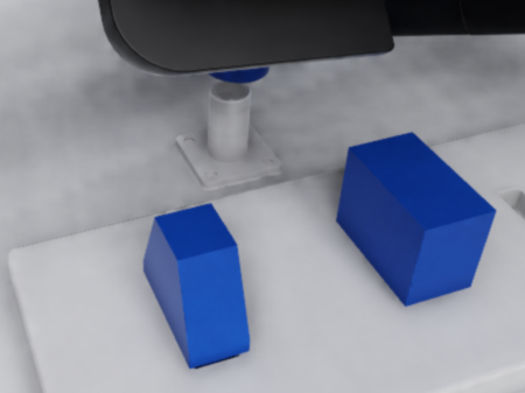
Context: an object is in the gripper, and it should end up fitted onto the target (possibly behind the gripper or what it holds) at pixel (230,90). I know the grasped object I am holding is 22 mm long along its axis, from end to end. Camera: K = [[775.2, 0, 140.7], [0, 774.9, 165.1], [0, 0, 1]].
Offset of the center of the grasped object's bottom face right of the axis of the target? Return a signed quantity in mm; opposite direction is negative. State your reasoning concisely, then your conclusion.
Lower end at (233, 65), target at (230, 90)
Gap along the axis ≈ 2.8 mm
Pushed straight on, it lands at (233, 77)
Its miss has a component of 2.4 px right
Scale that way ≈ 4.99 px/mm
Offset = 2.4 / 4.99 = 0.5 mm
Answer: 0.5

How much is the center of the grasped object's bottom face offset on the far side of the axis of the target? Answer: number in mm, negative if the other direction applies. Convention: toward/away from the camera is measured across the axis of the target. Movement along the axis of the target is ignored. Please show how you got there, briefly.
Lower end at (233, 65), target at (230, 90)
Gap along the axis ≈ 2.8 mm
Pushed straight on, it lands at (233, 77)
Its miss has a component of 13.0 px farther from the camera
Scale that way ≈ 2.64 px/mm
Offset = 13.0 / 2.64 = 4.9 mm
Answer: 4.9

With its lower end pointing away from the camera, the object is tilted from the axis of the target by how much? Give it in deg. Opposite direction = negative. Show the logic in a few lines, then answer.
If it were straight, the object would be seen about 59° from end-on
It's seen about 59° from end-on
Its rear end leans 59 - 59 = 0°
Answer: 0

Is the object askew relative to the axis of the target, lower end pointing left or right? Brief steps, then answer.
Lower end at (233, 65)
10 mm back along its center line: (240, 21)
If it were straight, that would be at (236, 20)
The difference has a component of 4.6 px right
At about 5.2 px/mm, that's 4.6 / 5.2 = 0.9 mm
Its rear end leans asin(0.9 / 10) = 5° that way, so its lower end points left
Answer: left
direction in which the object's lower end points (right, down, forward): [-0.06, 0.78, 0.62]
